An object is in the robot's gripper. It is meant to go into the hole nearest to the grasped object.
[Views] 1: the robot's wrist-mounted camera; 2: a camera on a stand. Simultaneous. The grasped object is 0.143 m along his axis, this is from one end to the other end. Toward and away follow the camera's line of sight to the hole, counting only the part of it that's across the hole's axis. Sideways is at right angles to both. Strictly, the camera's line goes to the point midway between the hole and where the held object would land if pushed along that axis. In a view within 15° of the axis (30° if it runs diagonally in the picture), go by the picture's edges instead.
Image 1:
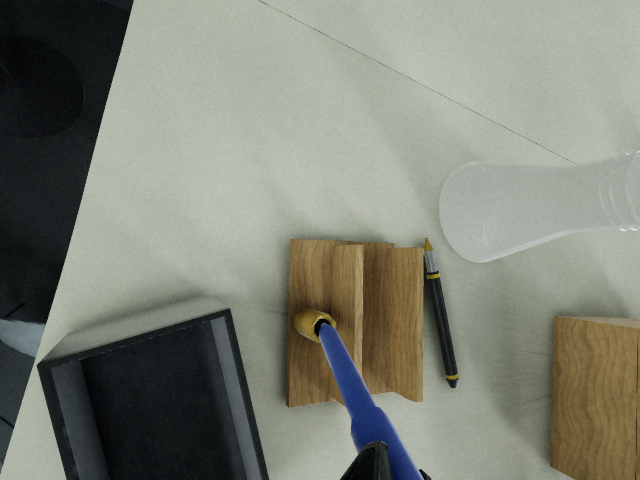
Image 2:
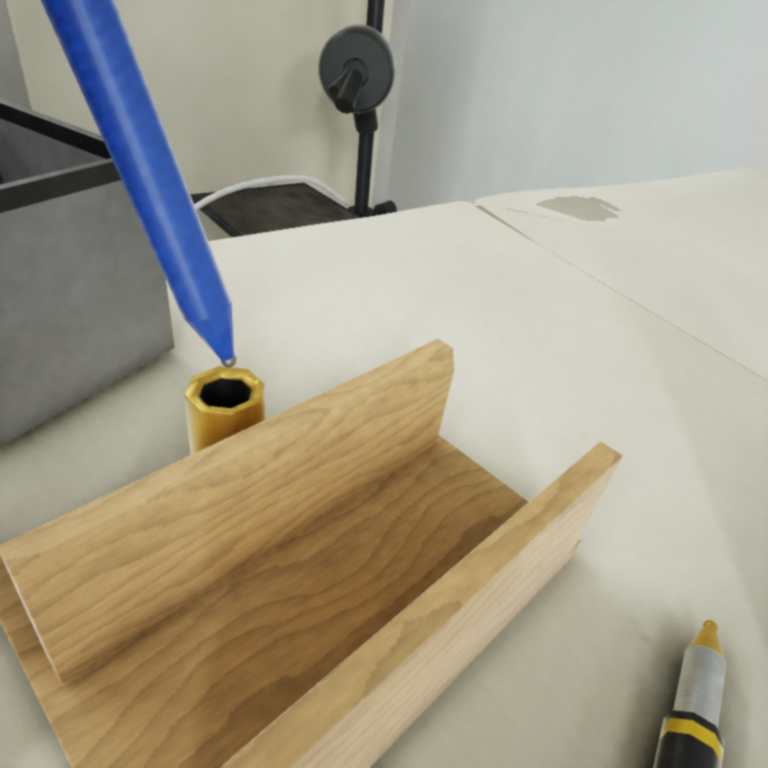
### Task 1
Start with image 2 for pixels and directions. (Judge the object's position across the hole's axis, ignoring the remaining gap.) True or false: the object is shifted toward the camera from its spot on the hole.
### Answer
False

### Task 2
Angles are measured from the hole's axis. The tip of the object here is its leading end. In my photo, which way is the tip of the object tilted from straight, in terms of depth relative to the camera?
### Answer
Toward the camera

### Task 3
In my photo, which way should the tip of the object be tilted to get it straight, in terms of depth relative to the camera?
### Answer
Away from the camera

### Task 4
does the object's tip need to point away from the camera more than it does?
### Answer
yes

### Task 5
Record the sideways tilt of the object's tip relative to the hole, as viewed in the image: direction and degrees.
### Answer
Right, 17°

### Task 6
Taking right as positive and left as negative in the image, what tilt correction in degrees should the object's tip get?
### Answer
-17°

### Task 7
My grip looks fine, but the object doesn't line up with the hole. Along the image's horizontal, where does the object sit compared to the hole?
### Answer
To the right of it.

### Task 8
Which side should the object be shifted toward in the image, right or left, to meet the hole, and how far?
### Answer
Left, 1.6 mm

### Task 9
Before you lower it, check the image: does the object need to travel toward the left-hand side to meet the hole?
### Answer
Yes
